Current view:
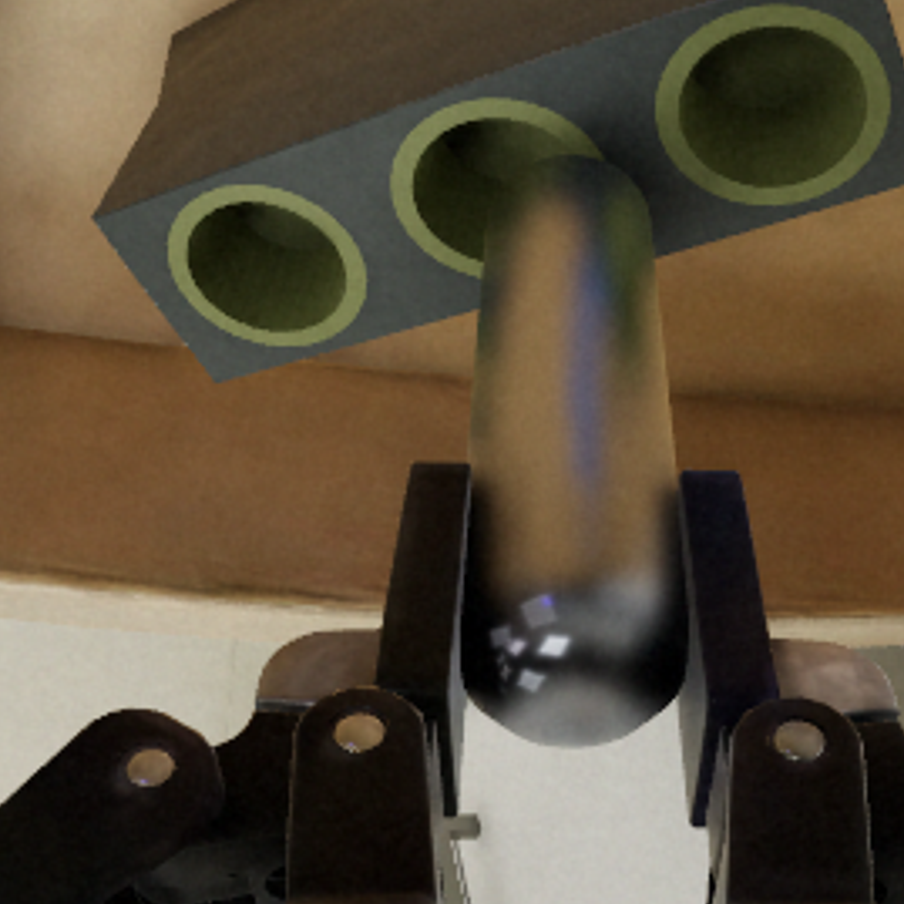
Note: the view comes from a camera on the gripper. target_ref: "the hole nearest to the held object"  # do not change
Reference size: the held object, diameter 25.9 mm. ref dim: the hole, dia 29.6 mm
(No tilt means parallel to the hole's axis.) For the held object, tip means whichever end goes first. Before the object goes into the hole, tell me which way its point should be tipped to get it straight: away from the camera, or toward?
Toward
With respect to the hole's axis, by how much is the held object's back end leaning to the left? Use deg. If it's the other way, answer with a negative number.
-3.2
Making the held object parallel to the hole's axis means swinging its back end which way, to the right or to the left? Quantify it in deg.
Left, 3.2°
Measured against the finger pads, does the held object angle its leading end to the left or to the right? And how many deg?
Left, 0.6°
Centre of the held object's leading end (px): (568, 219)
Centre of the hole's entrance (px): (501, 194)
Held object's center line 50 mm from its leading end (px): (571, 434)
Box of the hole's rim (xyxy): [412, 118, 591, 264]
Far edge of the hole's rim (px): (493, 264)
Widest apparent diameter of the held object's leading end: 160 px
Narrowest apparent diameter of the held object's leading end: 134 px
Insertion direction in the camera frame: [0.02, -0.60, 0.80]
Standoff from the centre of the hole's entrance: 6 mm
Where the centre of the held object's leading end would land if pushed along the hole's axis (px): (570, 197)
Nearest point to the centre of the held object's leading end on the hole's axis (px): (497, 216)
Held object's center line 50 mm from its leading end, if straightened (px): (546, 452)
